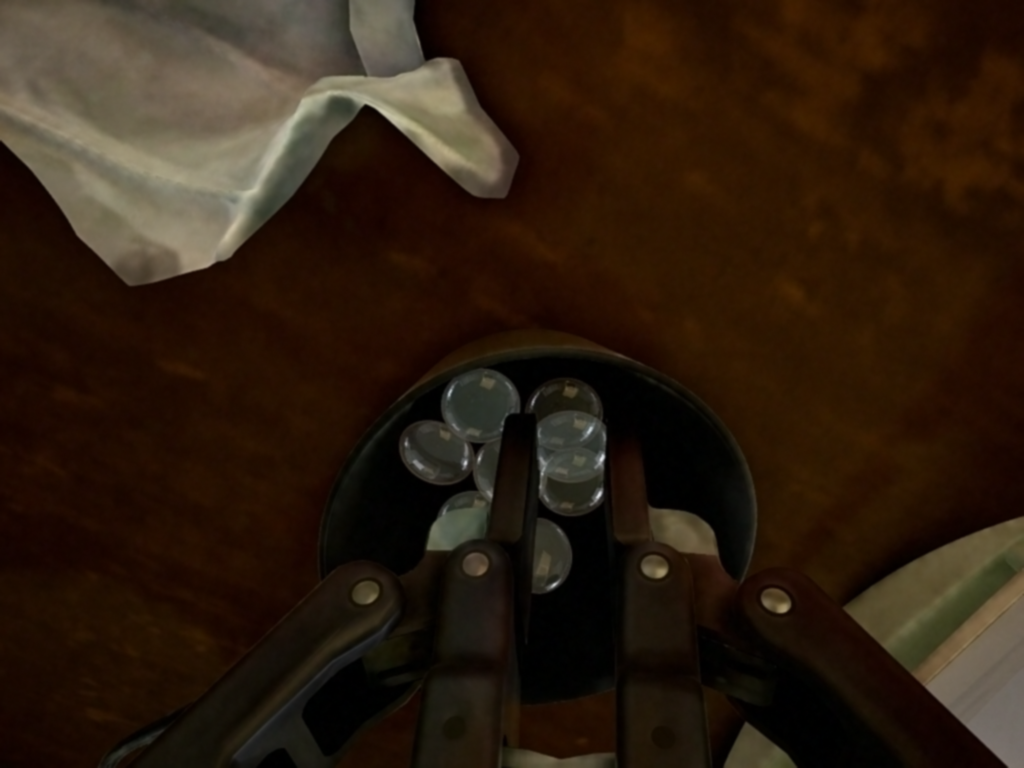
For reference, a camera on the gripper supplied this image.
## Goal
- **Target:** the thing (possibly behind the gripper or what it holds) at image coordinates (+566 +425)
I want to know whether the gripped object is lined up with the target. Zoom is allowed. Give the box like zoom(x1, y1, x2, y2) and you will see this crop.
zoom(510, 360, 620, 470)
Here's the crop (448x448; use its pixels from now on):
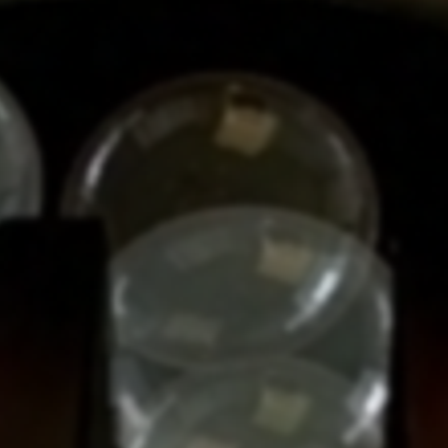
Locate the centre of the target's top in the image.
[230, 266]
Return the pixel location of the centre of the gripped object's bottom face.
[249, 315]
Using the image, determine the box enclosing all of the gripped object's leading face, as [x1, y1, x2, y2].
[91, 189, 408, 433]
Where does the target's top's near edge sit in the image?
[207, 180]
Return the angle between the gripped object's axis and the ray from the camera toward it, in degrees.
40 deg
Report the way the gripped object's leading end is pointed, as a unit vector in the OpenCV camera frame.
[0.09, -0.58, 0.81]
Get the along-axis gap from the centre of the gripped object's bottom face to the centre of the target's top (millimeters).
5.3 mm
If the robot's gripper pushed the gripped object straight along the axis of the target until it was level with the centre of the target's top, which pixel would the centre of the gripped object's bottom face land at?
[238, 273]
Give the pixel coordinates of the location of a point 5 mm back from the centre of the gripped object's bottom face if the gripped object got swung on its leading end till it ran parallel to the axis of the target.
[260, 357]
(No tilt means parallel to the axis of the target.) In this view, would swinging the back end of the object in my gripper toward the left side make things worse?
Yes
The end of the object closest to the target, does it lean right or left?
It leans right.
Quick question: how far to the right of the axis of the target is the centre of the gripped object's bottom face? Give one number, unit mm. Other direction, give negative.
0.3
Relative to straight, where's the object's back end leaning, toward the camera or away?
It's leaning away from the camera.
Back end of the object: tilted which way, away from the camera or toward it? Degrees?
Away from the camera, 10°
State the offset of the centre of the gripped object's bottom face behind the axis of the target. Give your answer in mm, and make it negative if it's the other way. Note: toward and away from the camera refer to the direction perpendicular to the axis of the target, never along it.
0.5
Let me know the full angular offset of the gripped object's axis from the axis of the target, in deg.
14 deg
